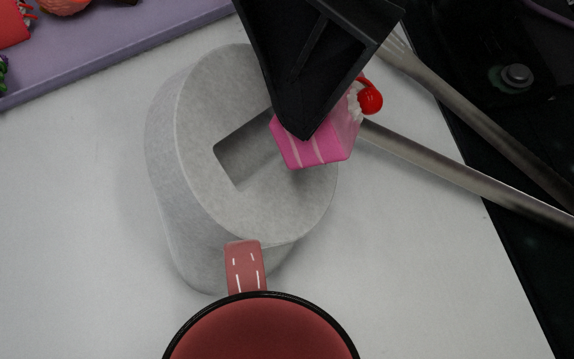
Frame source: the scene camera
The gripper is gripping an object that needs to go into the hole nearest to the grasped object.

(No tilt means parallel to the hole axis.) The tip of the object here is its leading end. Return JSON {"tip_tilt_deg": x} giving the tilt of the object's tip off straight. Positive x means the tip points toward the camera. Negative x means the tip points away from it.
{"tip_tilt_deg": 21}

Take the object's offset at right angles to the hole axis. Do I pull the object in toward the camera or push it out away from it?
Push it out away from the camera, 5.3 mm.

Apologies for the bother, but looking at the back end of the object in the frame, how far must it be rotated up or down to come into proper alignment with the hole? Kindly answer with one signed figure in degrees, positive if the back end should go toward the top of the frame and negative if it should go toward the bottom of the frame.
+8°

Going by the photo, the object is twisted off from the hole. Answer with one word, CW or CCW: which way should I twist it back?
CW

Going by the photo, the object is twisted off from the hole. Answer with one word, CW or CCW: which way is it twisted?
CCW

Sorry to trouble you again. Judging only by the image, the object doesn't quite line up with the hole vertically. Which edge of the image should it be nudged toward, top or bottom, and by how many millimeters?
Bottom, 7.3 mm
